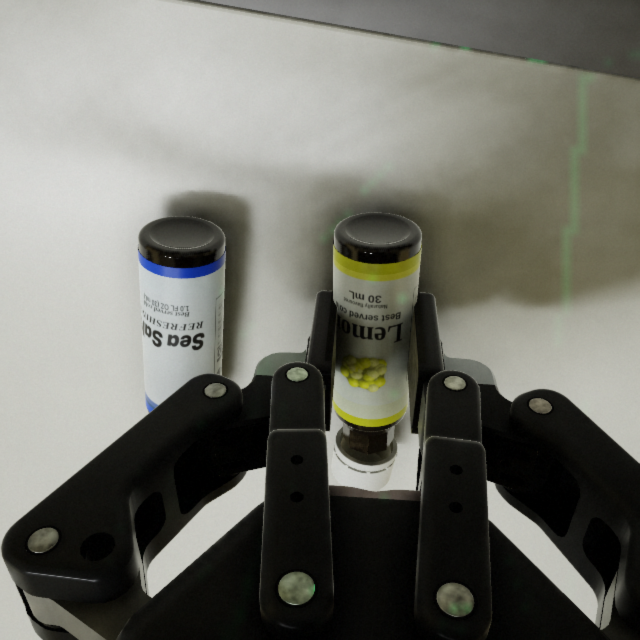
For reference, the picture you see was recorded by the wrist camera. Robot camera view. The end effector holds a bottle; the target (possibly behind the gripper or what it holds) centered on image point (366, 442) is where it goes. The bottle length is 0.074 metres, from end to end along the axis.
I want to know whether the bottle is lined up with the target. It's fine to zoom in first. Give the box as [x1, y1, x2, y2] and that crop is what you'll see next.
[250, 310, 460, 520]
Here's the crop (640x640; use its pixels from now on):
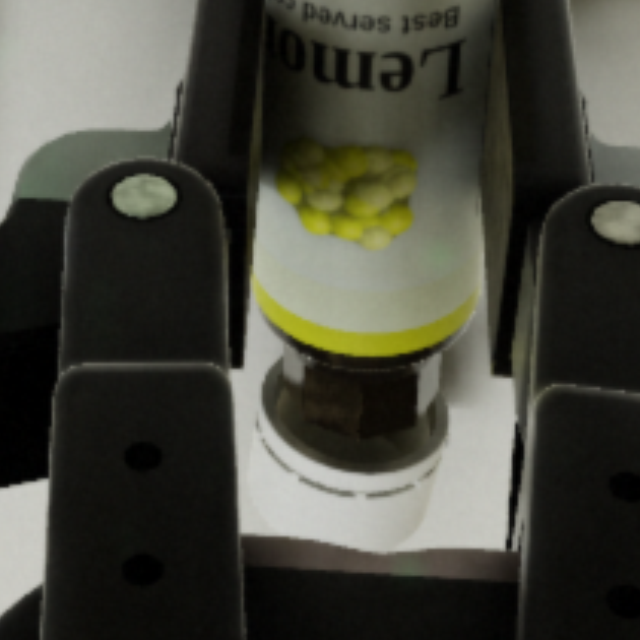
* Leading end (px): [360, 384]
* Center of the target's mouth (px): [355, 403]
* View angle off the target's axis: 46°
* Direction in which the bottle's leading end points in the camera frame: [0.01, 0.83, 0.55]
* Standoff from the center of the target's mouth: 2.4 mm
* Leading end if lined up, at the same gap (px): [358, 387]
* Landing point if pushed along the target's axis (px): [357, 400]
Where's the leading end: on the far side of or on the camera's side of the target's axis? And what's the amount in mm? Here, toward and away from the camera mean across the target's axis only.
0.5 mm to the far side
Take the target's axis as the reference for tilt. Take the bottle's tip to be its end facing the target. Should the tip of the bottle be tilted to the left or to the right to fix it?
The tip should be tilted to the left.
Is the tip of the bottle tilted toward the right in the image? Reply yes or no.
yes
